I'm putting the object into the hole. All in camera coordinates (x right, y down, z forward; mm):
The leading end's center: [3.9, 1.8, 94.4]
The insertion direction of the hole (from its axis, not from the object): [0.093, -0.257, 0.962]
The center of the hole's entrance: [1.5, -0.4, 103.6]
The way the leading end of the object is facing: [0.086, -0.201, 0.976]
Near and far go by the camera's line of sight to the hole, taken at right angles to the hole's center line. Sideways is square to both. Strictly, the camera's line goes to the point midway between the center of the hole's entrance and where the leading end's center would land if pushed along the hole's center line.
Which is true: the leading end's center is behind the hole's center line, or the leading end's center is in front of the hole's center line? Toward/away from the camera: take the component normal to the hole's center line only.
in front
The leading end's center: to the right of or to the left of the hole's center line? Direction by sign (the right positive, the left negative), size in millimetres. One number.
3.1
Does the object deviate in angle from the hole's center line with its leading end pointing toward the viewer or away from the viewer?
away
